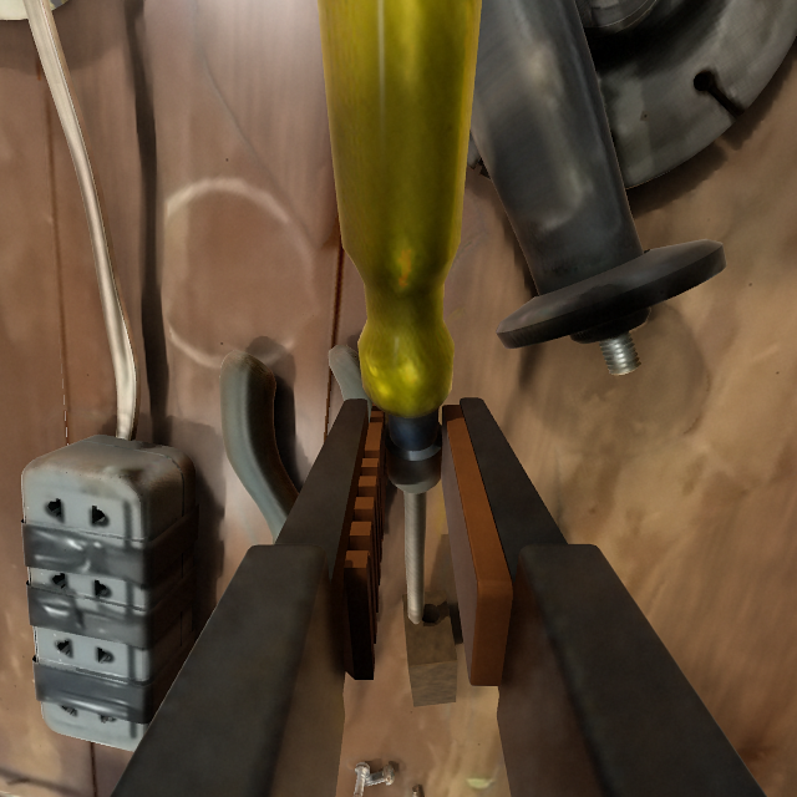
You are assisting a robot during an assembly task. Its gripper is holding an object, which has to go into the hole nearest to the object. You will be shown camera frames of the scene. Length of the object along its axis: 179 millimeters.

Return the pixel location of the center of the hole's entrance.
(429, 613)

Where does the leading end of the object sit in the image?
(415, 621)

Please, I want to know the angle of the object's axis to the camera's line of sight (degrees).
21

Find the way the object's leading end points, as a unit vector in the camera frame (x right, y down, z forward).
[0.02, 0.76, 0.65]

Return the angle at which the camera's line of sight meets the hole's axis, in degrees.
24

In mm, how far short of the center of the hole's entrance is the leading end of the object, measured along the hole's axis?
7.0 mm

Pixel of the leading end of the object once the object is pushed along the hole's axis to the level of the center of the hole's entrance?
(416, 631)

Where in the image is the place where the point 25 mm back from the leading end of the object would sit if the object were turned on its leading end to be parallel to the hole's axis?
(411, 579)

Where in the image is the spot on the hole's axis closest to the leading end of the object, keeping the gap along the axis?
(428, 603)

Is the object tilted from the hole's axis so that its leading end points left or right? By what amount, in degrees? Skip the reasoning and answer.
3° left

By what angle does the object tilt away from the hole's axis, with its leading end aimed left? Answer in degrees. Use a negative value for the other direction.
+3

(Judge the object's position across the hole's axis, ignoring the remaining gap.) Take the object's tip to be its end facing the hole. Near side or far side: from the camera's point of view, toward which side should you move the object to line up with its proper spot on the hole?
Far side

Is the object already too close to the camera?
Yes

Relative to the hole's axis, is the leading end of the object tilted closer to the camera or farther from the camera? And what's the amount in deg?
3° farther

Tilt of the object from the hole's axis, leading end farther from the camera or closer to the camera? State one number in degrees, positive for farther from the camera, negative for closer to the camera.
+3
